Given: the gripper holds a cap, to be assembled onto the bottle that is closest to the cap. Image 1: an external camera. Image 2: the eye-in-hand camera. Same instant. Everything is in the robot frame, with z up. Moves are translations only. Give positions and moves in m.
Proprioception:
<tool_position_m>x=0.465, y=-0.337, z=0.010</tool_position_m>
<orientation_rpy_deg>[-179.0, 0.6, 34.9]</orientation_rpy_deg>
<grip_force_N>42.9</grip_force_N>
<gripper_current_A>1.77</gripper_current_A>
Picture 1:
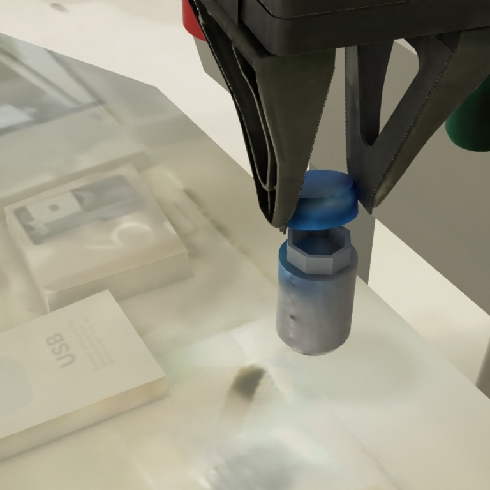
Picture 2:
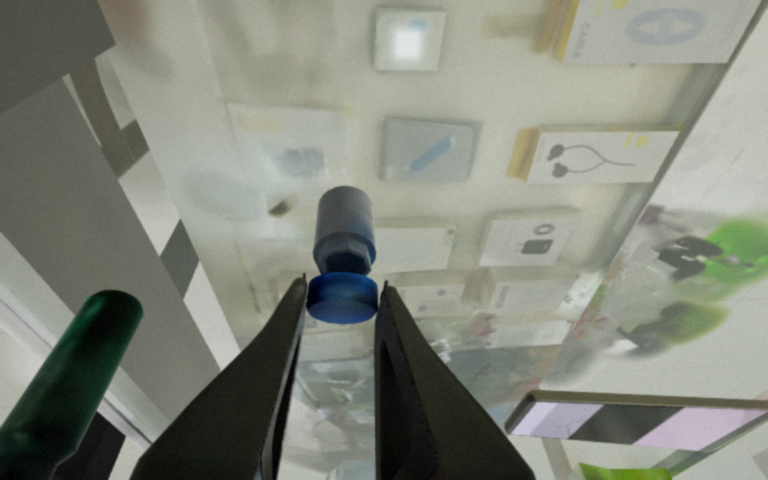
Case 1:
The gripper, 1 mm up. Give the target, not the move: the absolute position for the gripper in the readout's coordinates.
x=0.465, y=-0.337, z=0.011

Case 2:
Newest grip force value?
42.9 N

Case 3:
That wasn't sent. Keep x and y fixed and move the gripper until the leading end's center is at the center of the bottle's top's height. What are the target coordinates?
x=0.465, y=-0.337, z=0.003
